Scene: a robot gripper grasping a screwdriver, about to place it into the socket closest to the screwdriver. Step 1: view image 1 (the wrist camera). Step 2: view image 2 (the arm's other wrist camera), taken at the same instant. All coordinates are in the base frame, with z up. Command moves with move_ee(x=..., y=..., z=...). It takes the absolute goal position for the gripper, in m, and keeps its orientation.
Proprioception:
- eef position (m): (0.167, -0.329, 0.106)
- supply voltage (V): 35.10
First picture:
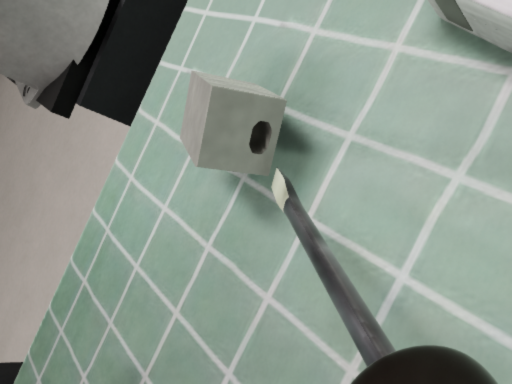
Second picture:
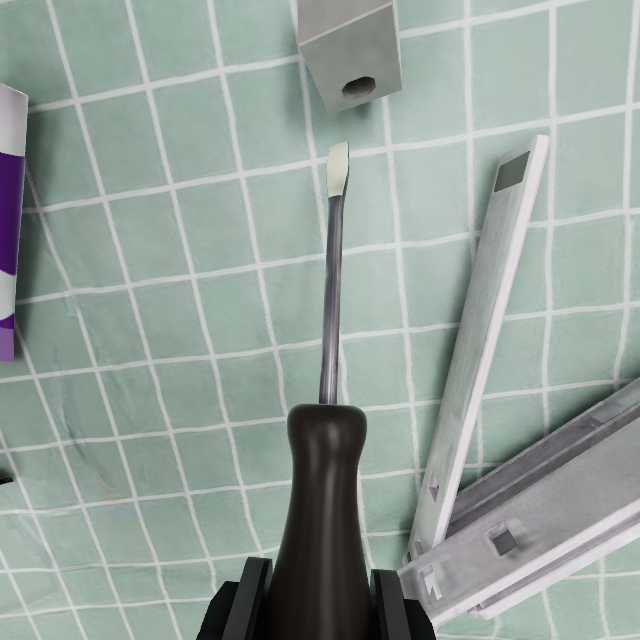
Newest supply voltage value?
35.10 V
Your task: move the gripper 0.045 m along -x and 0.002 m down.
move_ee(x=0.122, y=-0.329, z=0.104)
